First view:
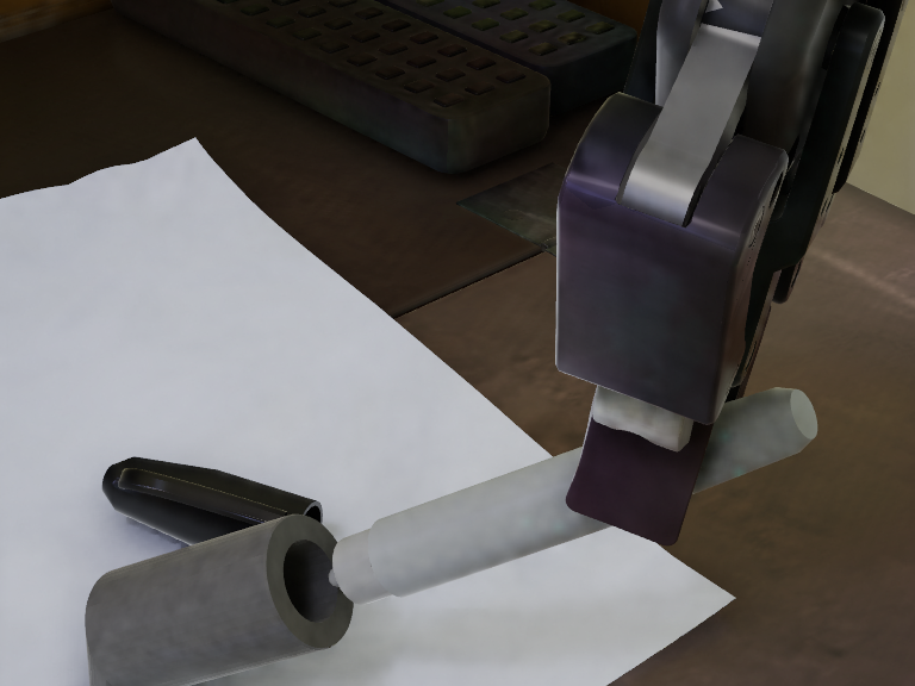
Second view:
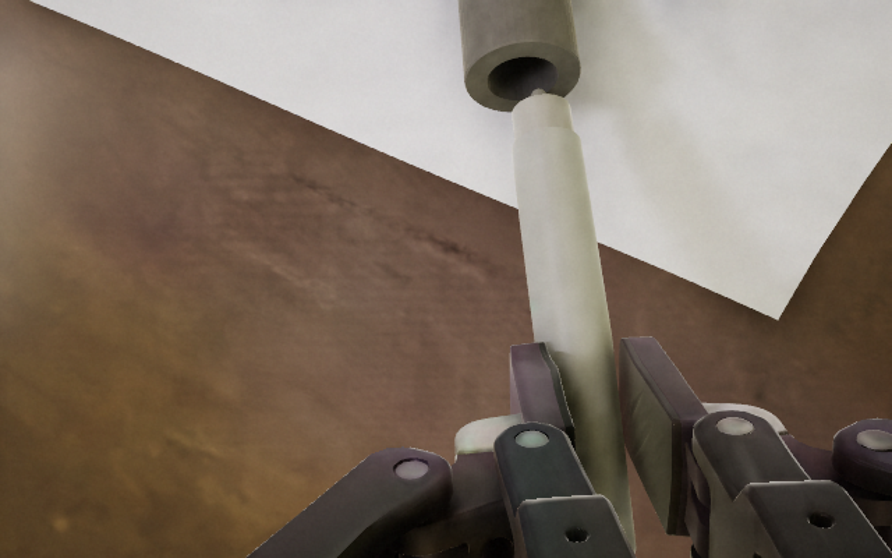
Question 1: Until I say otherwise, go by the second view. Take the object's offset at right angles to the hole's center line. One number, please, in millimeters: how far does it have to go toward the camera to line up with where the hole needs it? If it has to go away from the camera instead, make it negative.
+3.1 mm
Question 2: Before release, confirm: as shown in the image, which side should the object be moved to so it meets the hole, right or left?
Left
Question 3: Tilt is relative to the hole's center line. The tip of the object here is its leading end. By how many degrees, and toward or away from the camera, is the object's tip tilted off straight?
2 degrees, away from the camera.
